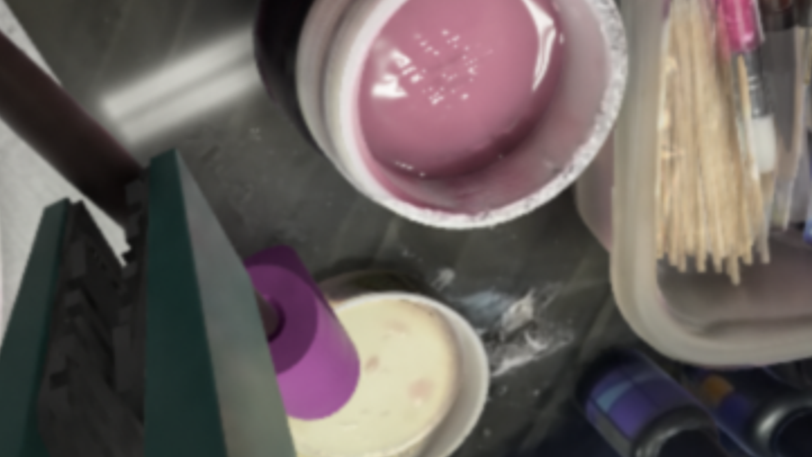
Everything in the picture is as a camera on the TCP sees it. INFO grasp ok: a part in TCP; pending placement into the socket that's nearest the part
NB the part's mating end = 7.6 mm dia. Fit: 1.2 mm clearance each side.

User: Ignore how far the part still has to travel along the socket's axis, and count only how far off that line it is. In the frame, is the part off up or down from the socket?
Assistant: down
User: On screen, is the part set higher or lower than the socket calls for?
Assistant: lower
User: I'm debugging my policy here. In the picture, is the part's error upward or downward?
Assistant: Downward
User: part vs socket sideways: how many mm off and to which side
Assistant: 1.3 mm, right
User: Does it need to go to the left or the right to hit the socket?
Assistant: left
